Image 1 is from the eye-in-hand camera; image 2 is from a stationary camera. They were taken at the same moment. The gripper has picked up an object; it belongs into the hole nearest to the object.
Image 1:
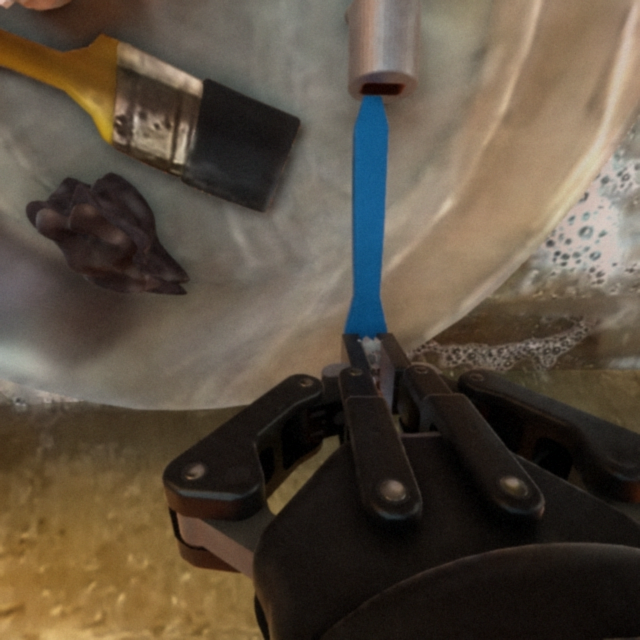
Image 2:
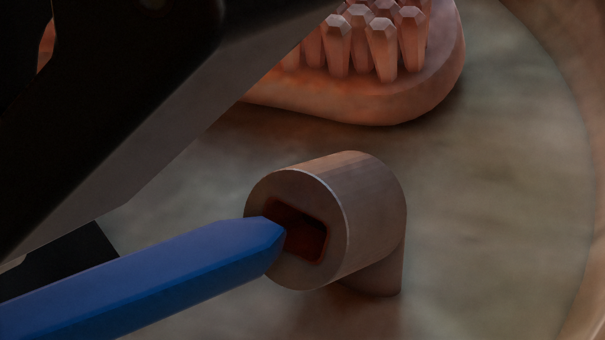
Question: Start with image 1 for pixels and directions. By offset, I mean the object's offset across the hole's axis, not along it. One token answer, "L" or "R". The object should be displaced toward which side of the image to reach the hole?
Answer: R
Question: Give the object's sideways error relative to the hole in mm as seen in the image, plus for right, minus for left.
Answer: -4.6 mm
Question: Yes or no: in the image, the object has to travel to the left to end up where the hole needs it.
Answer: No
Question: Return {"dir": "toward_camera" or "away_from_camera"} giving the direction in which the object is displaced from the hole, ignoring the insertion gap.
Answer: {"dir": "away_from_camera"}
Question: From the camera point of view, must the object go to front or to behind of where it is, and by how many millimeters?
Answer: To front, 2.1 mm
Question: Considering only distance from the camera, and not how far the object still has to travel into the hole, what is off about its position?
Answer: It is too far from the camera
